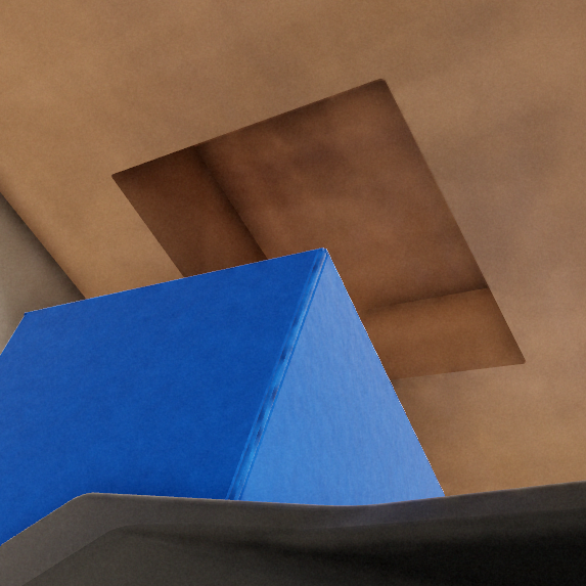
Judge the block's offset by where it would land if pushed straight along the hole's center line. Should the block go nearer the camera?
Yes
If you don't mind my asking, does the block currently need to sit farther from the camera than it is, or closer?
closer
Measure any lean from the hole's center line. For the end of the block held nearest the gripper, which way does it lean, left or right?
right
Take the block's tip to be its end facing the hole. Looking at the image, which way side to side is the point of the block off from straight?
Left
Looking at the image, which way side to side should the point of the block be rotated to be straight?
Right
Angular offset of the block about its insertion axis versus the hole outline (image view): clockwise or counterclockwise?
clockwise
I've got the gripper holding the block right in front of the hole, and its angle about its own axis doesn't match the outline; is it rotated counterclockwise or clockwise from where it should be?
It's rotated 6.1° clockwise from where it should be.
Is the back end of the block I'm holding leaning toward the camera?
Yes.
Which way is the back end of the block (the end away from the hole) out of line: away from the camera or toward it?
Toward it
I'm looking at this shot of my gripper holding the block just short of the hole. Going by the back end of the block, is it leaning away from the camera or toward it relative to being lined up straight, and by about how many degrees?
Toward the camera, 5.4°
